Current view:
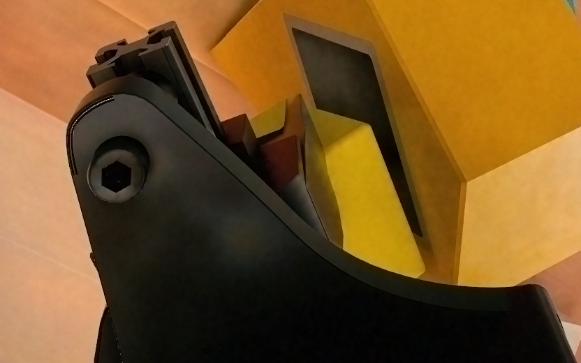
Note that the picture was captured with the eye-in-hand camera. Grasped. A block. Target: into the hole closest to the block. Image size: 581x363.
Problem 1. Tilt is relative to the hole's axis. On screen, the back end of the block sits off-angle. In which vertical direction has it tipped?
Down
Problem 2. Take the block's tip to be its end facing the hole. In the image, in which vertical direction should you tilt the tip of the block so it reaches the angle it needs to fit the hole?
Down
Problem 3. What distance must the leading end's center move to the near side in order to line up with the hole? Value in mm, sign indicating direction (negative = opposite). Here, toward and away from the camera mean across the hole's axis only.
-0.7
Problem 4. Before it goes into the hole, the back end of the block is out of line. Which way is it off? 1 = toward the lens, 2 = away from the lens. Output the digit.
1
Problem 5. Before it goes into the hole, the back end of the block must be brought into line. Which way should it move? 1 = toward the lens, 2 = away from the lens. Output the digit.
2
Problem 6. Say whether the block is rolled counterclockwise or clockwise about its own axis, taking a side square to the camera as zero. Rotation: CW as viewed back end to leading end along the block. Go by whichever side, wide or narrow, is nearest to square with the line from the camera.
clockwise
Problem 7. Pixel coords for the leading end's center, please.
(354, 181)
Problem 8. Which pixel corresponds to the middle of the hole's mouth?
(354, 127)
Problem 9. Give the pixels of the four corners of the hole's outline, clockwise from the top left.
(290, 26), (370, 55), (423, 239), (341, 186)
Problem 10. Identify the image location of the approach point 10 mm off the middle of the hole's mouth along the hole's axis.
(305, 150)
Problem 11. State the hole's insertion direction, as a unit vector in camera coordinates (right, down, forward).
[0.87, -0.39, 0.31]
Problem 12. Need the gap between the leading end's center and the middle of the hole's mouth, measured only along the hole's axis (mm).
4.3
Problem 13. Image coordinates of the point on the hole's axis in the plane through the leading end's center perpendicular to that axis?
(333, 137)
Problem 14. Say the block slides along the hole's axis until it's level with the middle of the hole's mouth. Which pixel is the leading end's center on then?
(375, 171)
